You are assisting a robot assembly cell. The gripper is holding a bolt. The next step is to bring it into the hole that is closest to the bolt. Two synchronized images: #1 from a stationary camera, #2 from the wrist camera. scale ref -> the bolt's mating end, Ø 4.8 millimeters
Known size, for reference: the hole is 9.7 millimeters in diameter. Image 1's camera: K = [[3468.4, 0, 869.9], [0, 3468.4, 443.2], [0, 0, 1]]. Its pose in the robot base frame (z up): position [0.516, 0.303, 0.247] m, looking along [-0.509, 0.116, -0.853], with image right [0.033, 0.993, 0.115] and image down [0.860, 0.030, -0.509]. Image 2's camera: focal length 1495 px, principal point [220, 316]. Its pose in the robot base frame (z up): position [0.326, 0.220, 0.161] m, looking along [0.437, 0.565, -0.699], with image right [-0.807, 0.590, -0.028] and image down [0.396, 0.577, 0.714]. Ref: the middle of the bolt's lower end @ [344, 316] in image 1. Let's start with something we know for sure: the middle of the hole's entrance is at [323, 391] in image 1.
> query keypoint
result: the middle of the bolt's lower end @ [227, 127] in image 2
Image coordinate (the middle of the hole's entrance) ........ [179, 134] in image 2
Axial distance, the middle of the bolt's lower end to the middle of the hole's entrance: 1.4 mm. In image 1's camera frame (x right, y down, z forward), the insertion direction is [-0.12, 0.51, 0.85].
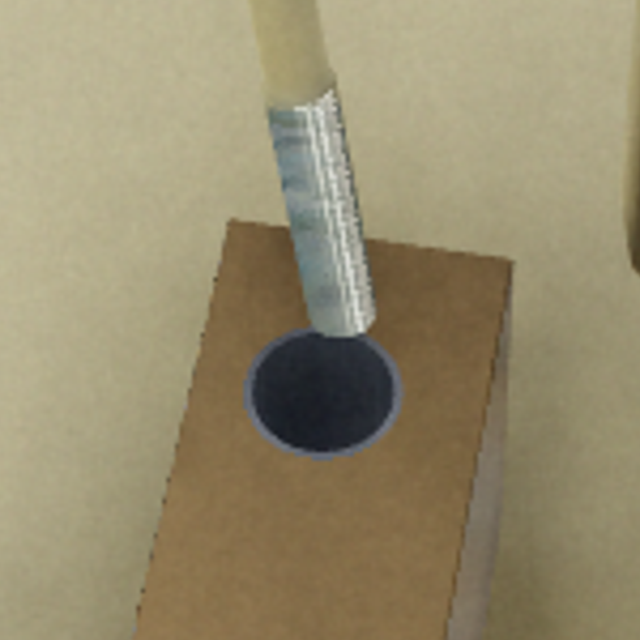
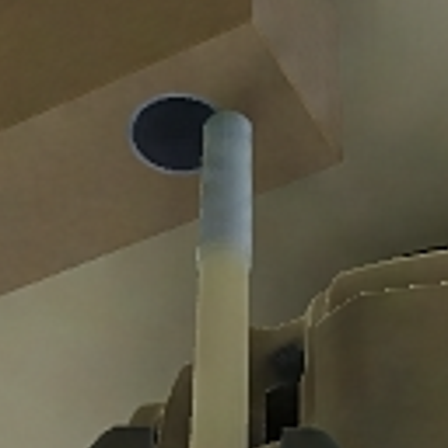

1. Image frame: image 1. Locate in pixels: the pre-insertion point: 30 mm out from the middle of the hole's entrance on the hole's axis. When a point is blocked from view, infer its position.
[314, 137]

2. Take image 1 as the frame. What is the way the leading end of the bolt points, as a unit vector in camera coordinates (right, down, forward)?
[0.00, 0.59, 0.81]

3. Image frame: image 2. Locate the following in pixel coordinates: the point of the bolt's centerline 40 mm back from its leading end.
[220, 378]

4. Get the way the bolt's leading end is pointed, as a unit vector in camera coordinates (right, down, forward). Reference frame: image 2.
[0.02, -0.61, 0.79]

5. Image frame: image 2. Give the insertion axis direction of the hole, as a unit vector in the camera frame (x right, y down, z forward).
[0.03, -0.71, 0.70]

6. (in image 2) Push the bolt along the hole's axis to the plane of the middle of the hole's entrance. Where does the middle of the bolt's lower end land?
[228, 119]

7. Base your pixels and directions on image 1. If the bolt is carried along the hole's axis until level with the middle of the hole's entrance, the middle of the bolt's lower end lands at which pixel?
[344, 327]

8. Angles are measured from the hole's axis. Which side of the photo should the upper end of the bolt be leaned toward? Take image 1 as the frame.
The right.

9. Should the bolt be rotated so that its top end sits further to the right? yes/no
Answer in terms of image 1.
yes

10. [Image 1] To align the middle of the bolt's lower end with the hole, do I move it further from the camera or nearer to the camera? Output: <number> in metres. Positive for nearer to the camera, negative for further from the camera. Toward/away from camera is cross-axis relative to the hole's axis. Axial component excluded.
+0.0052

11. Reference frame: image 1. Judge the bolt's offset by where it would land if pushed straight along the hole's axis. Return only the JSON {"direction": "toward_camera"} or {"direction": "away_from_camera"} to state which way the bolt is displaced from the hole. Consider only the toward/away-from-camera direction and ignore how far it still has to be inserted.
{"direction": "away_from_camera"}

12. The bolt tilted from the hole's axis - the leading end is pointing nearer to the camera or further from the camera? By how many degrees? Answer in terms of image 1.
nearer, 6°

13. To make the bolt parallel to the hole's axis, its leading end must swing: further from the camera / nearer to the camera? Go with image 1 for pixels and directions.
further

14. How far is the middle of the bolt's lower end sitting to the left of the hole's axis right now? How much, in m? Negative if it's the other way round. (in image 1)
-0.0016

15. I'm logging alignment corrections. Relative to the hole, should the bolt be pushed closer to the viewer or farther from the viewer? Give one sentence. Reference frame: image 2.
It should be pushed farther from the viewer.

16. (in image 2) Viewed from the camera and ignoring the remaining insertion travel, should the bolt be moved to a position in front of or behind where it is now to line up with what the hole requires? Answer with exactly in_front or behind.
behind
